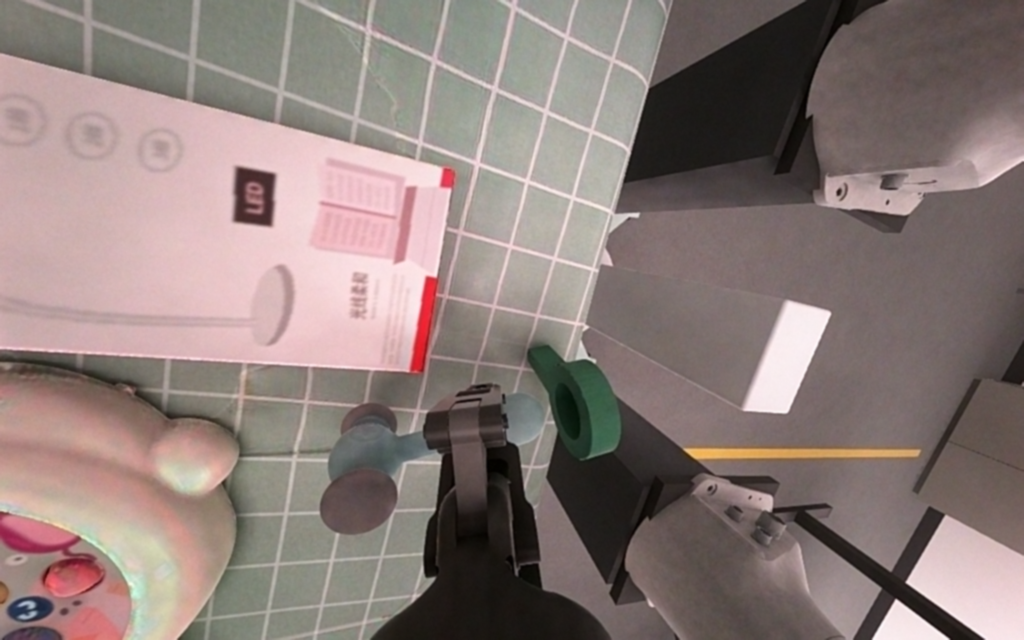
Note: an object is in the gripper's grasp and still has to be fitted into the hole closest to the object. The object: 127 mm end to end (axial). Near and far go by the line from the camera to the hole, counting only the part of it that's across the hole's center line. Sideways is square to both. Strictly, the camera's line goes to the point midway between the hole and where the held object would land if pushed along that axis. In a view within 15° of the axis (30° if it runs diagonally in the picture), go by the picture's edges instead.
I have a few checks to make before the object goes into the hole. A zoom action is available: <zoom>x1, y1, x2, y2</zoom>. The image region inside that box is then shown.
<zoom>360, 230, 660, 530</zoom>
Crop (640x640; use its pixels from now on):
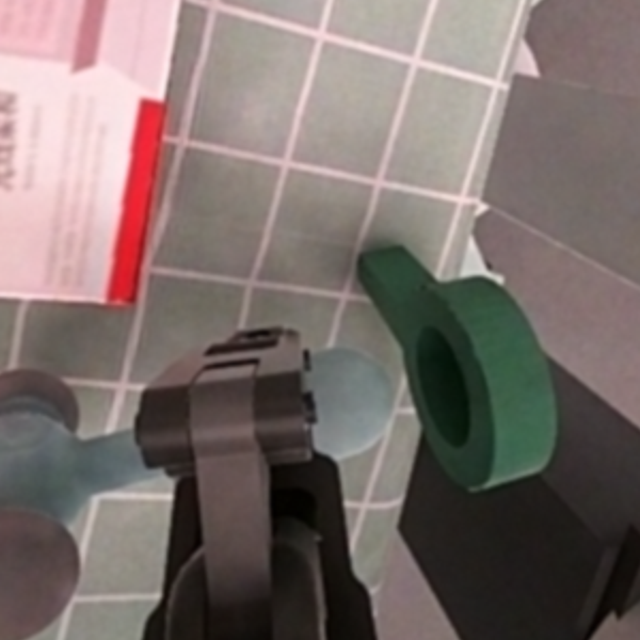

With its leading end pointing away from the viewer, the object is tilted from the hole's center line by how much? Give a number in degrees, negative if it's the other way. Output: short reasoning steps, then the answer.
If it were straight, the object would be seen about 72° from end-on
It's seen about 71° from end-on
Its rear end leans 72 - 71 = 1° toward the viewer, so its leading end points away from the viewer
=> 1

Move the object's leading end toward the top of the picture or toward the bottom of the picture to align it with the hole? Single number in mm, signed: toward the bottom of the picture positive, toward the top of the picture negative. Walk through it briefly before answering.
Leading end at (391, 386), hole at (441, 385)
Gap along the axis ≈ 14.1 mm
Pushed straight in, it lands at (433, 376)
Its miss has a component of 10.9 px toward the top of the picture
Scale that way ≈ 3.39 px/mm
Offset = 10.9 / 3.39 = 3.2 mm
=> 3.2

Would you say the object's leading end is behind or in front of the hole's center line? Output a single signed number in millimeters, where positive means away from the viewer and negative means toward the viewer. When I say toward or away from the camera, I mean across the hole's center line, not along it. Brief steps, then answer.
Leading end at (391, 386), hole at (441, 385)
Gap along the axis ≈ 14.1 mm
Pushed straight in, it lands at (433, 376)
Its miss has a component of 5.4 px away from the viewer
Scale that way ≈ 1.19 px/mm
Offset = 5.4 / 1.19 = 4.5 mm
=> 4.5

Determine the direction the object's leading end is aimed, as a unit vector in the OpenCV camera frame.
[0.95, -0.16, 0.28]

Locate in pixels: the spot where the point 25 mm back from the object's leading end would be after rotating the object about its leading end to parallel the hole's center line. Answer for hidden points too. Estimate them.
(313, 406)
